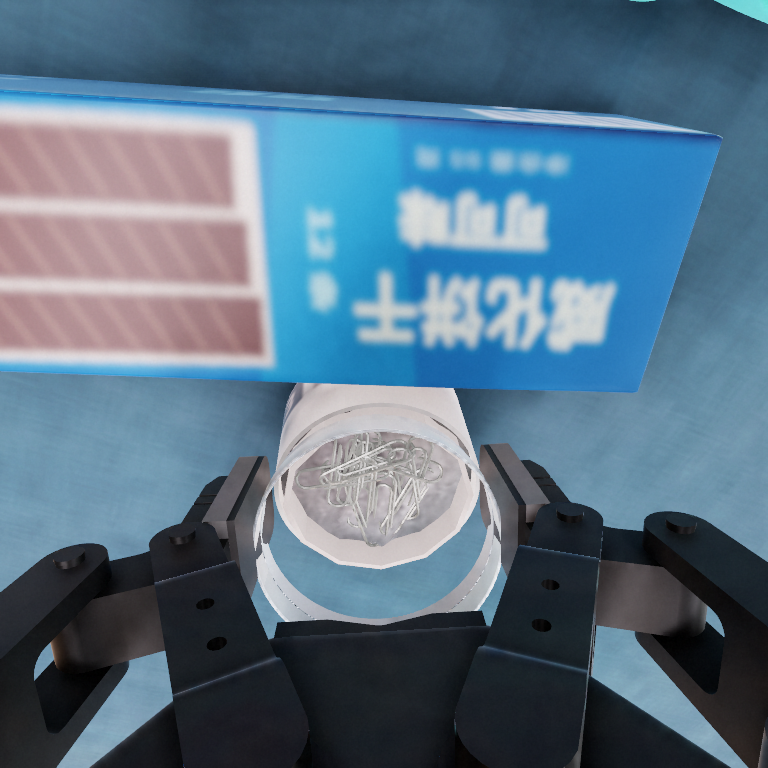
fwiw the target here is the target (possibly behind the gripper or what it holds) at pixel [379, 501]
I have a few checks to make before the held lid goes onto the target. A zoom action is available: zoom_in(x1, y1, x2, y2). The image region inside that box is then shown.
zoom_in(210, 330, 580, 700)
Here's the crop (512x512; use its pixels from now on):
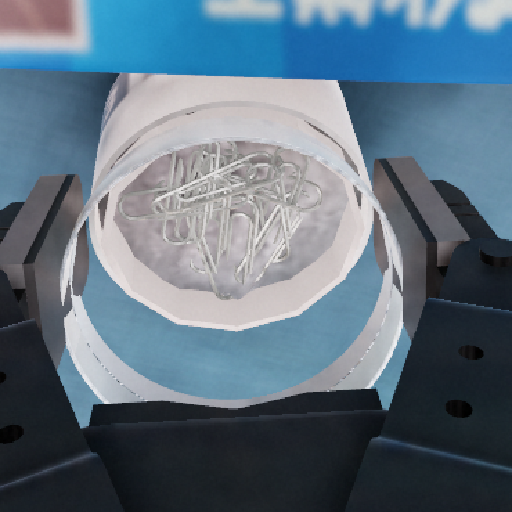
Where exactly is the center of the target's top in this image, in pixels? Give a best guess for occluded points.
(234, 237)
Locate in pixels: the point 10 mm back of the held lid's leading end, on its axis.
(233, 292)
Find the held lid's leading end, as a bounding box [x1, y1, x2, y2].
[76, 117, 385, 398]
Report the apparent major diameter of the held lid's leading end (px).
310 px
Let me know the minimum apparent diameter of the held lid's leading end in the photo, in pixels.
281 px
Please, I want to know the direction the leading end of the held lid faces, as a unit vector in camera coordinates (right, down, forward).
[-0.04, -0.24, 0.97]
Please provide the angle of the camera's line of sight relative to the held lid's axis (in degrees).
28 degrees
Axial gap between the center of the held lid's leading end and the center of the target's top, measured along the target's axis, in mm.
7.7 mm
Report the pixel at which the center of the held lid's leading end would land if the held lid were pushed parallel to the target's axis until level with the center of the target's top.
(229, 237)
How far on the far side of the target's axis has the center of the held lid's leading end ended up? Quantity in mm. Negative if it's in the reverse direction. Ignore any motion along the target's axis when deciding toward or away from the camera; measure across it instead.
-0.1
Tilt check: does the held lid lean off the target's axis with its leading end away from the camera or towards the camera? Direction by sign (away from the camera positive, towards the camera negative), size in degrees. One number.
15
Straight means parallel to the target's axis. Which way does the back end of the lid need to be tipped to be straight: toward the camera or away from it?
The back end needs to be tipped away from the camera.
